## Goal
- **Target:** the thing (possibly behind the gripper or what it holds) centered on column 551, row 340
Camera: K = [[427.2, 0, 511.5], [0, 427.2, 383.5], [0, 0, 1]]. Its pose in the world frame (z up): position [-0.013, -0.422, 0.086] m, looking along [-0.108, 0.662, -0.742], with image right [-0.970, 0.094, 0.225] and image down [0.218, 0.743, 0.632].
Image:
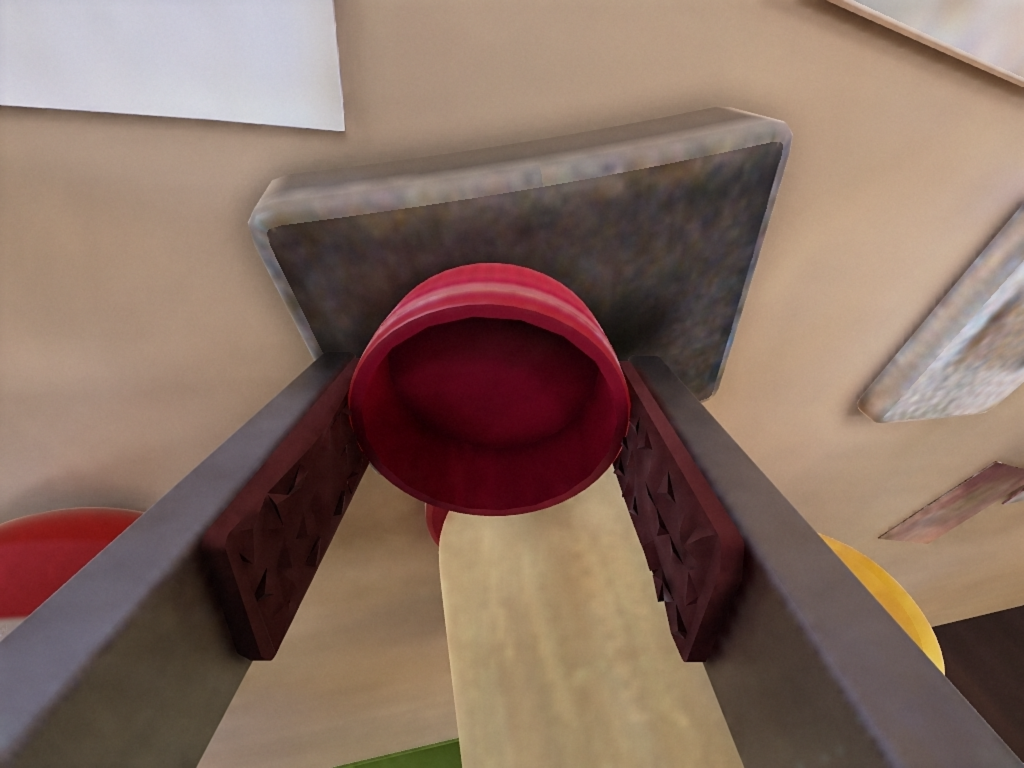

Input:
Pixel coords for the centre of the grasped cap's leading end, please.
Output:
(494, 365)

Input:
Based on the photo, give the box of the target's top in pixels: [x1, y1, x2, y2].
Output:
[239, 121, 806, 487]

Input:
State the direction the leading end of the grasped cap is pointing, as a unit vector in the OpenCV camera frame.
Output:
[0.00, -0.59, 0.81]

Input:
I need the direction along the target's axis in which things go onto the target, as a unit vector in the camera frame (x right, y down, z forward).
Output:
[-0.23, -0.63, 0.74]

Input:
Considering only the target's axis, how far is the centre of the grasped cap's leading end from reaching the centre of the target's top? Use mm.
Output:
7.0 mm

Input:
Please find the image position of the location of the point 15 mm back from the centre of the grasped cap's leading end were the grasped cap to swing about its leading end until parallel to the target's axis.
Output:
(513, 424)

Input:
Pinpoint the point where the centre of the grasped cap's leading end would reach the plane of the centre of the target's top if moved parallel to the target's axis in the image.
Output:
(487, 343)

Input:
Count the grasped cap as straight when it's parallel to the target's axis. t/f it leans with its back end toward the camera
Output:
true

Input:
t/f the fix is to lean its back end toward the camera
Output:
false

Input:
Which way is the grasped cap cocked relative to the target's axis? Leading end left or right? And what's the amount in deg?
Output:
Right, 11°

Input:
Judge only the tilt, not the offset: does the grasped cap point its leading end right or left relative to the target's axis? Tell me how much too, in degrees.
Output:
Right, 11°

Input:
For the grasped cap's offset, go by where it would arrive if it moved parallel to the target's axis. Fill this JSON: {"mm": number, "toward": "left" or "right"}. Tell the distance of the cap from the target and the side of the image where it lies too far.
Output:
{"mm": 11.7, "toward": "left"}

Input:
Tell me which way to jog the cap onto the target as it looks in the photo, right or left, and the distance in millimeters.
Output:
Right, 11.7 millimeters

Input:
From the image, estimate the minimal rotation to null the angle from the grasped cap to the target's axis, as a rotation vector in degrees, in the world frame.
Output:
[-6, -13, 0]

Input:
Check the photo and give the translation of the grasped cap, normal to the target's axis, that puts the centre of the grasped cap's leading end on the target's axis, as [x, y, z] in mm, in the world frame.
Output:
[-12.7, 2.4, 0.0]

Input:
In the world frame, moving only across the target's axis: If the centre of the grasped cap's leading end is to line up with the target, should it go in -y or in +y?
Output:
+y

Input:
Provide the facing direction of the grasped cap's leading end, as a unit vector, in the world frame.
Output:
[-0.22, 0.10, -0.97]

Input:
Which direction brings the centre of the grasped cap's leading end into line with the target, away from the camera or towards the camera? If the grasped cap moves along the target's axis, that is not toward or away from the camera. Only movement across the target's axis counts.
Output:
Away
